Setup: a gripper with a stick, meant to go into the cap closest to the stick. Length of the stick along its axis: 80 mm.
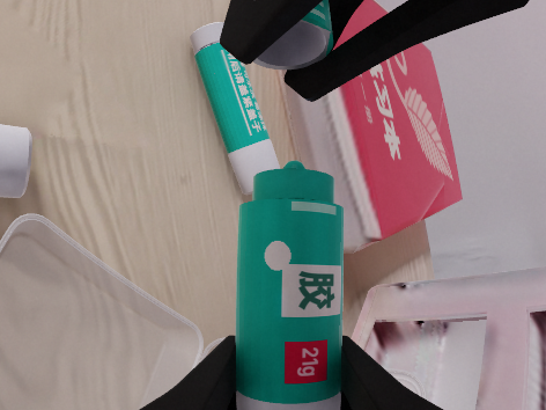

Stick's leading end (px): [294, 160]
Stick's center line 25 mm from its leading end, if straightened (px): [301, 262]
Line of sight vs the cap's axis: 52.3 degrees
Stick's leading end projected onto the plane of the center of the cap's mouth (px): [288, 50]
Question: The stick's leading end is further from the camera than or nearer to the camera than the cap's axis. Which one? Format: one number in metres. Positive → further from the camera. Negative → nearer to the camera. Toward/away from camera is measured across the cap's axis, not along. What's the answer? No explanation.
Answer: 0.0024
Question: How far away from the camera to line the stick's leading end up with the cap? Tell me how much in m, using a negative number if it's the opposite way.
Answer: -0.0024
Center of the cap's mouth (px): [287, 45]
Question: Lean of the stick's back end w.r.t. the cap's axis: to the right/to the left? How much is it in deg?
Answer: 4.9 degrees left
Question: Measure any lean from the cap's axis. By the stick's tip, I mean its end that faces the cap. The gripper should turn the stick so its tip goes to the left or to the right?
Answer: So the tip goes to the left.
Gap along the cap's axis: 0.0337 m
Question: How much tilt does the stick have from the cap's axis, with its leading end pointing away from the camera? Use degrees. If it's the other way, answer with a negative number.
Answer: -2.6
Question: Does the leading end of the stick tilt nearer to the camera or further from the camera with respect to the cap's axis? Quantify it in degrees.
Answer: 2.6 degrees nearer
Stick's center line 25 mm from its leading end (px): [292, 263]
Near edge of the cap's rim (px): [286, 20]
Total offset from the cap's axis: 0.0024 m
